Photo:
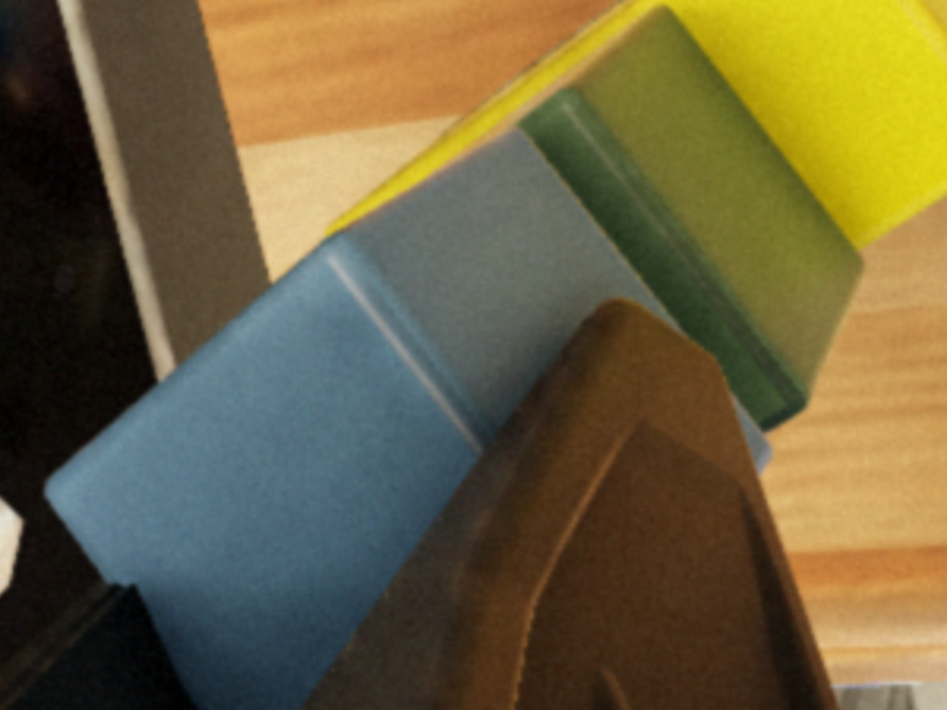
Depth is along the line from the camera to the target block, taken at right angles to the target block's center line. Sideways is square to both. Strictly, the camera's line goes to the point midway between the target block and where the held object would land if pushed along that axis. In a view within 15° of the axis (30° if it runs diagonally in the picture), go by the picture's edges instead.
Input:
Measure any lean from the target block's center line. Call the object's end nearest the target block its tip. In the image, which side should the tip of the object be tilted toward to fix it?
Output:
Left
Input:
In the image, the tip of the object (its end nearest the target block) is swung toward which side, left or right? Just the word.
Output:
right
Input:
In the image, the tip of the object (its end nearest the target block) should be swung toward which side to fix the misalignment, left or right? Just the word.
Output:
left
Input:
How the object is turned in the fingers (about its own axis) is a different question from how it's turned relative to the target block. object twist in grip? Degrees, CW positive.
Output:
-13°
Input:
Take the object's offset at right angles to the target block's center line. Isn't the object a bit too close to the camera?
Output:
No
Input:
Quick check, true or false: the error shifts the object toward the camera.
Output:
False
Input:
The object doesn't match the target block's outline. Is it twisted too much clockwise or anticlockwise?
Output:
anticlockwise
